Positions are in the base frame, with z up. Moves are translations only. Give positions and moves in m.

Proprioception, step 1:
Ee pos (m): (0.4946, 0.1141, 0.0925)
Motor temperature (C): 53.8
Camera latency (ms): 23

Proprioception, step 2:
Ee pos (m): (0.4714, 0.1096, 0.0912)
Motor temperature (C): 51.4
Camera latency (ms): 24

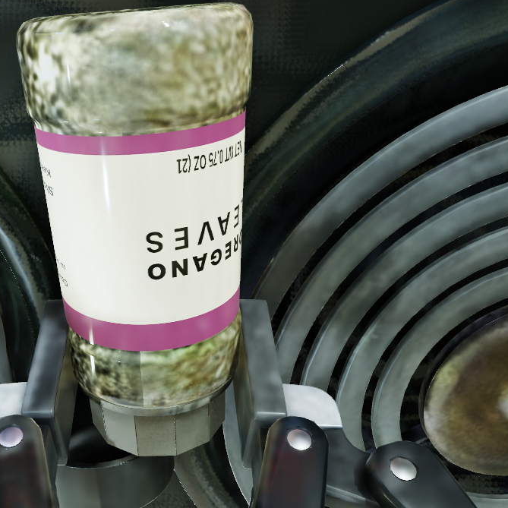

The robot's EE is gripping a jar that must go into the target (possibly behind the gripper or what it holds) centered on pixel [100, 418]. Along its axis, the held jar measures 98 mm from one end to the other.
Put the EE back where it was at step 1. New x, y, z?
(0.4946, 0.1141, 0.0925)
